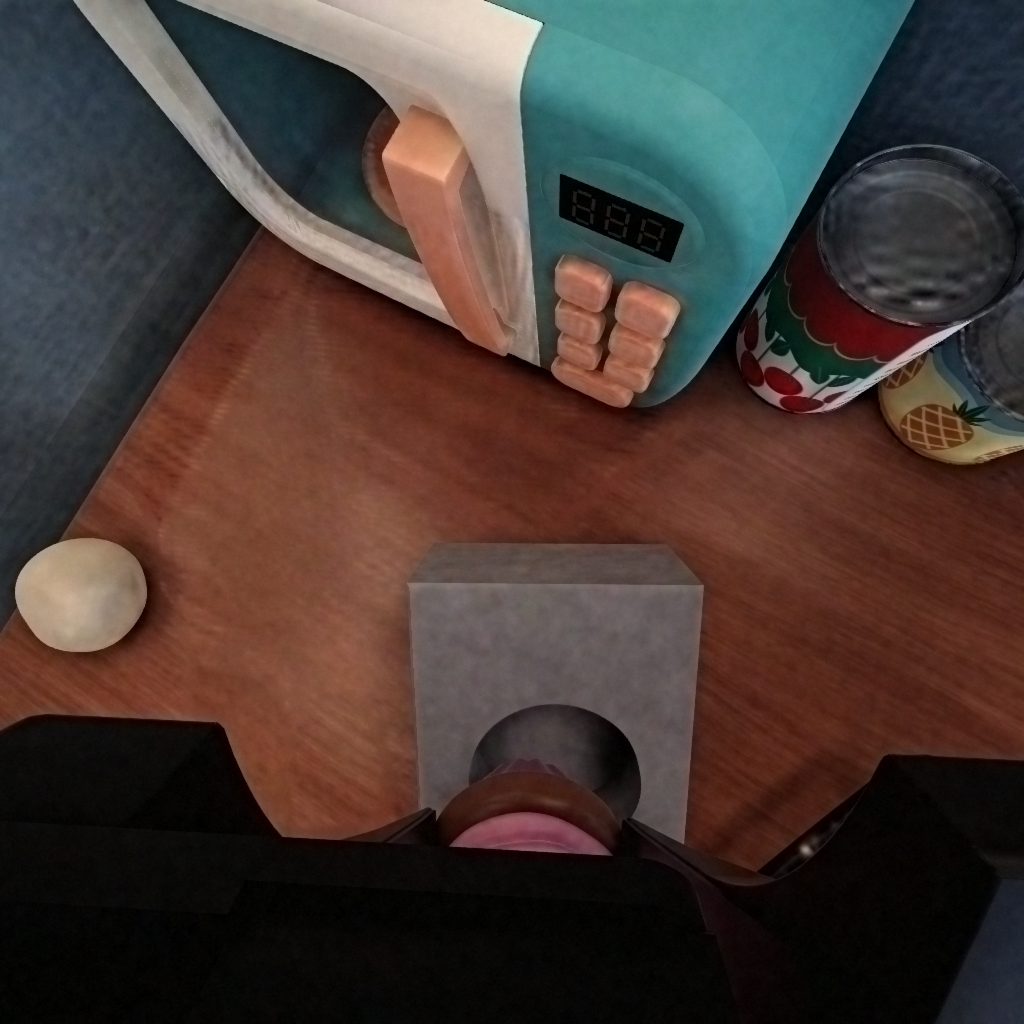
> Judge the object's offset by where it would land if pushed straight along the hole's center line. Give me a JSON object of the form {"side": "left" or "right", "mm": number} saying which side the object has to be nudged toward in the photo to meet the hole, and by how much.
{"side": "right", "mm": 8.4}

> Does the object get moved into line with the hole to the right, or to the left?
right

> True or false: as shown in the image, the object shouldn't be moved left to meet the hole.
True
